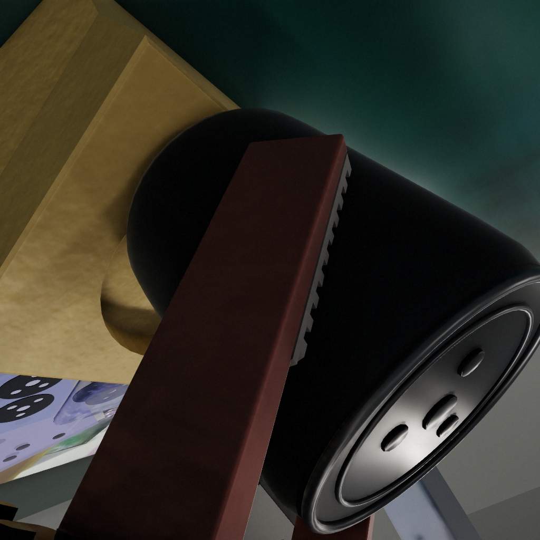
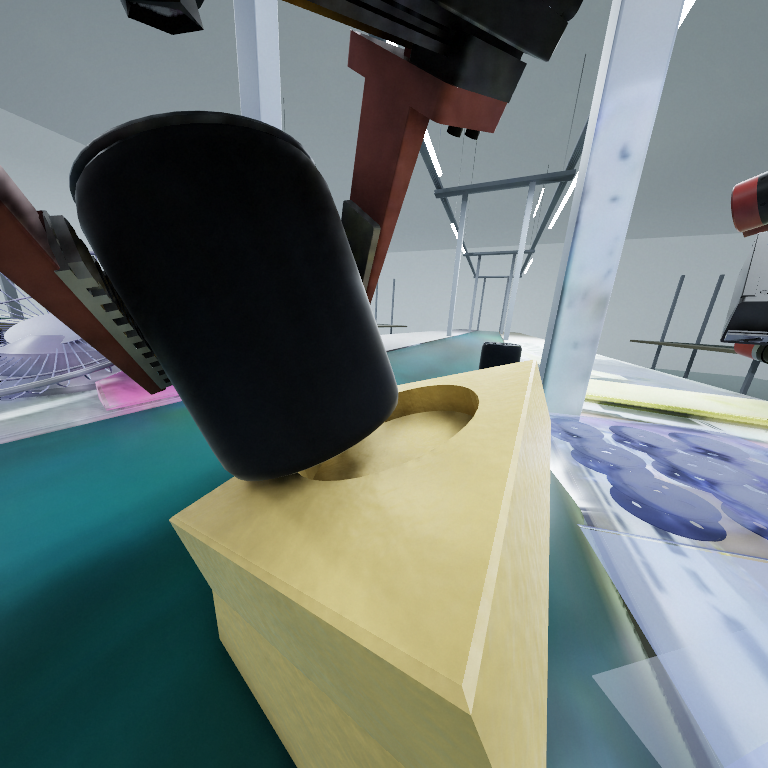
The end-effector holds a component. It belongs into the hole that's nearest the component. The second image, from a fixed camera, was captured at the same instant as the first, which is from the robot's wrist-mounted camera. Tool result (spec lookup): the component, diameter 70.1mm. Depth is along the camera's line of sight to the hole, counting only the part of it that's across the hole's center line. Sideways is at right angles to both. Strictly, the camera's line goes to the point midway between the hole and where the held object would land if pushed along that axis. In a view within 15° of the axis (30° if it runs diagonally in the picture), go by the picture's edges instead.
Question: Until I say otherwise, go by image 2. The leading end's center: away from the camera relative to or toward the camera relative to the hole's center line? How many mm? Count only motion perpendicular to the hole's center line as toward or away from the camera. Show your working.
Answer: Image 2: leading end at (321, 426), hole at (384, 420)
Image 1: leading end at (230, 214), hole at (202, 276)
Let g be the gap along the axis, d the offset away from image 2's camera, and s the offset to the right in image 2
s ≈ -23.8 mm
In image 2 it looks 7.0 mm out along the axis: 0.94 g + 0.32 d + 0.04 s = 7.0
In image 1 it looks 19.7 mm across the axis (right is positive): 0.91 d - 0.41 s = 19.7
Solving: g = 4.7 mm, d = 10.9 mm
Final answer: away, 10.9 mm

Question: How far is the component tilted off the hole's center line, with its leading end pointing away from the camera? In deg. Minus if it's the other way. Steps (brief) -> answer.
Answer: Leading end at (321, 426)
50 mm back along its center line: (266, 305)
If it were straight, that would be at (269, 306)
The difference has a component of 2.5 px toward the camera
At about 0.77 px/mm, that's 2.5 / 0.77 = 3.2 mm
Its rear end leans asin(3.2 / 50) = 4° that way, so its leading end points away from the camera
Final answer: 4
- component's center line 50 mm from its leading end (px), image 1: (330, 309)
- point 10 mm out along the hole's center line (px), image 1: (218, 292)
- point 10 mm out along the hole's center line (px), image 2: (375, 397)
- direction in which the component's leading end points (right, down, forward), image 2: [0.33, 0.91, 0.26]
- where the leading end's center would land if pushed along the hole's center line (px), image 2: (325, 436)
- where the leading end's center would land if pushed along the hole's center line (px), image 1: (222, 208)

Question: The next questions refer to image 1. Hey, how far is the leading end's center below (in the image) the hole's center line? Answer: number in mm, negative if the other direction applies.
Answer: -21.2
